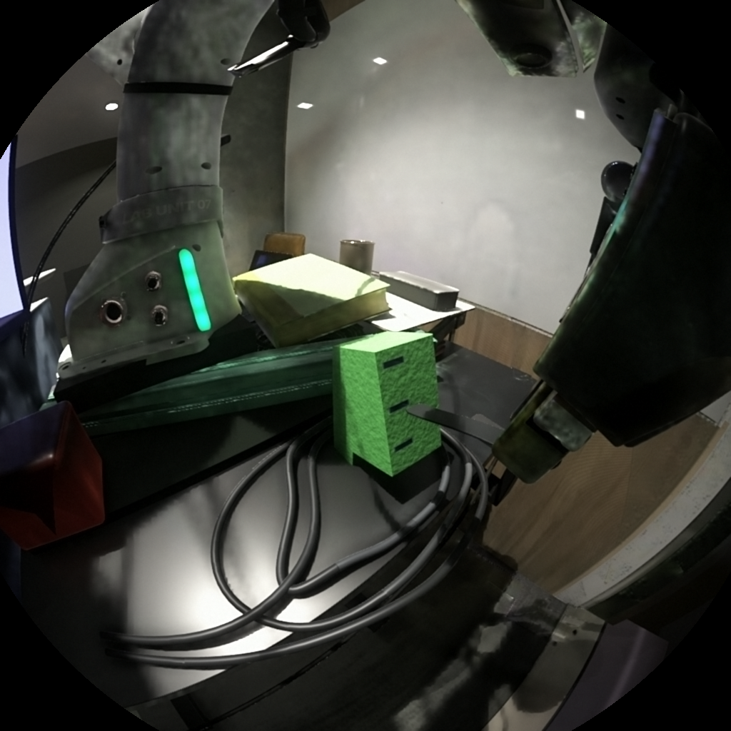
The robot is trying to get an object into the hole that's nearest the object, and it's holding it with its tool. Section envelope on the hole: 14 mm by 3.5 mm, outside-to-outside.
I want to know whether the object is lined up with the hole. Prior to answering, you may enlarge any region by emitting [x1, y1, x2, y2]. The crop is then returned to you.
[380, 330, 520, 470]
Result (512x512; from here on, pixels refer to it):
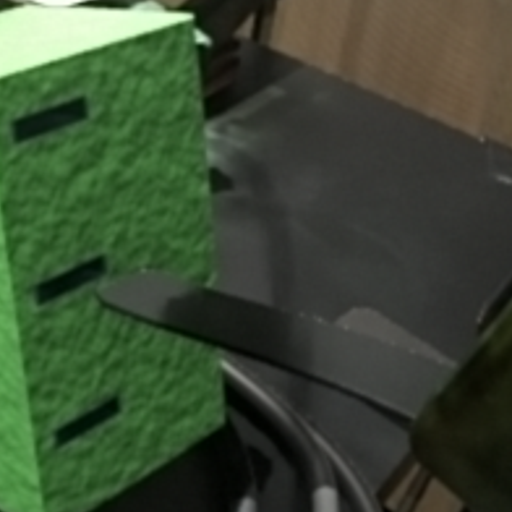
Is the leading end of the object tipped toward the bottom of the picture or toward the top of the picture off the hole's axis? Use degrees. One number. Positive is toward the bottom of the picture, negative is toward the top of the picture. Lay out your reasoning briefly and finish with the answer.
Leading end at x=119, y=282
50 mm back along its center line: x=411, y=396
If it were straight, that would be at x=412, y=375
The difference has a component of 20.3 px toward the bottom of the picture
At about 8.54 px/mm, that's 20.3 / 8.54 = 2.4 mm
Its tail end leans asin(2.4 / 50) = 3° that way, so its leading end points toward the top of the picture
=> -3
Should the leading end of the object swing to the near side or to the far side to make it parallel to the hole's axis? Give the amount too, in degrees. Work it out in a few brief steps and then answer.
Leading end at x=119, y=282
50 mm back along its center line: x=411, y=396
If it were straight, that would be at x=412, y=375
The difference has a component of 6.3 px to the far side
At about 3.61 px/mm, that's 6.3 / 3.61 = 1.7 mm
Its tail end leans asin(1.7 / 50) = 2° that way, so its leading end points to the near side
=> 2° to the far side
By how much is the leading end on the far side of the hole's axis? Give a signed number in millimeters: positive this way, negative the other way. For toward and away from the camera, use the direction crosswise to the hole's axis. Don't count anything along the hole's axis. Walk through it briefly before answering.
Leading end at x=119, y=282, hole at x=71, y=279
Gap along the axis ≈ 13.5 mm
Pushed straight in, it lands at x=59, y=263
Its miss has a component of 17.2 px to the near side
Scale that way ≈ 4.53 px/mm
Offset = 17.2 / 4.53 = 3.8 mm
=> -3.8
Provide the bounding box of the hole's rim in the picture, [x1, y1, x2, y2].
[37, 254, 104, 305]
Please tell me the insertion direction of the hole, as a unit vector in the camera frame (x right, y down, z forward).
[-0.58, -0.12, 0.81]
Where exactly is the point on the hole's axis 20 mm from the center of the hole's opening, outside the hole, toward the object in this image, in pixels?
x=162, y=310
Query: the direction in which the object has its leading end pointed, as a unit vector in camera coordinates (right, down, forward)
[-0.58, -0.18, 0.79]
